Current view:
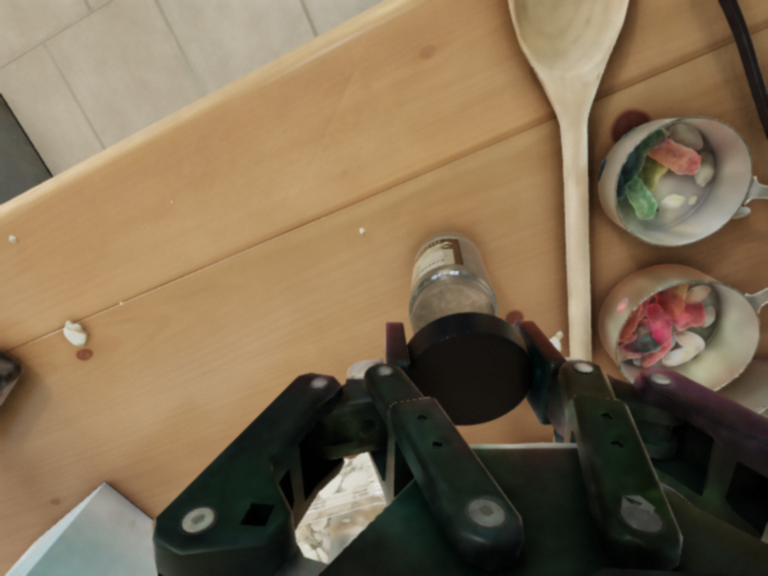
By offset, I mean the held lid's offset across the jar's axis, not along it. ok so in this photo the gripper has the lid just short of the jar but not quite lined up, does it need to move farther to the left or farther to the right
farther to the left

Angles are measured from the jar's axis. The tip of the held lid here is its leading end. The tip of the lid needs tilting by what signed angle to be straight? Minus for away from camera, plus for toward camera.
-14°

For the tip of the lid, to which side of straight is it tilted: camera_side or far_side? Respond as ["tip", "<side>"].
["tip", "camera_side"]

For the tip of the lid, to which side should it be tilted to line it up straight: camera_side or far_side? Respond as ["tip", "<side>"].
["tip", "far_side"]

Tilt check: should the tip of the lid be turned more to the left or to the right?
right
